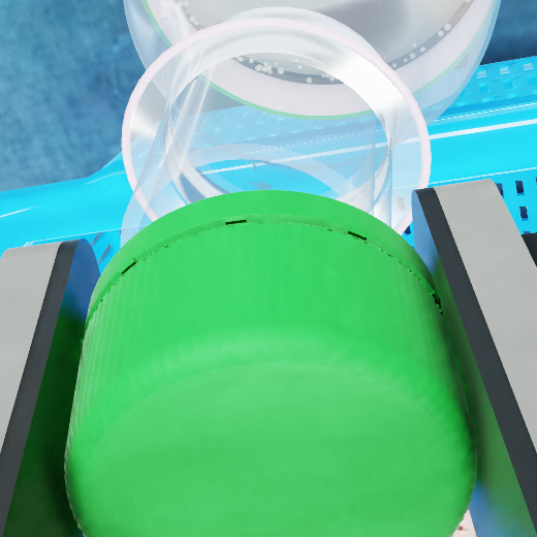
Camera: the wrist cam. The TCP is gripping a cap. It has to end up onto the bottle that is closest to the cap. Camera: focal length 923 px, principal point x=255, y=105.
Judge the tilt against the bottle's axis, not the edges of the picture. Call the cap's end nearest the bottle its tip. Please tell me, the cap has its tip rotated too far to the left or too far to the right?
Too far to the left.

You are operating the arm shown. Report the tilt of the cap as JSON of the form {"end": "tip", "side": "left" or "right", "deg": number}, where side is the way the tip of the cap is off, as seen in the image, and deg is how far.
{"end": "tip", "side": "left", "deg": 8}

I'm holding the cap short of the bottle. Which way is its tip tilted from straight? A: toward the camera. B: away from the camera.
B

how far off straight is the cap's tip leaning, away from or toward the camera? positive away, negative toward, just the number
+2°

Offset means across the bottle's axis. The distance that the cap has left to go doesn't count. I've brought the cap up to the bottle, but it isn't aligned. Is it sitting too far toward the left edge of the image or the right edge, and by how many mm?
The right edge, 2 mm

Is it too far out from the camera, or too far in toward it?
Too far out from the camera, 3 mm.

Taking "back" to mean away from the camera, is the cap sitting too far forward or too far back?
too far back
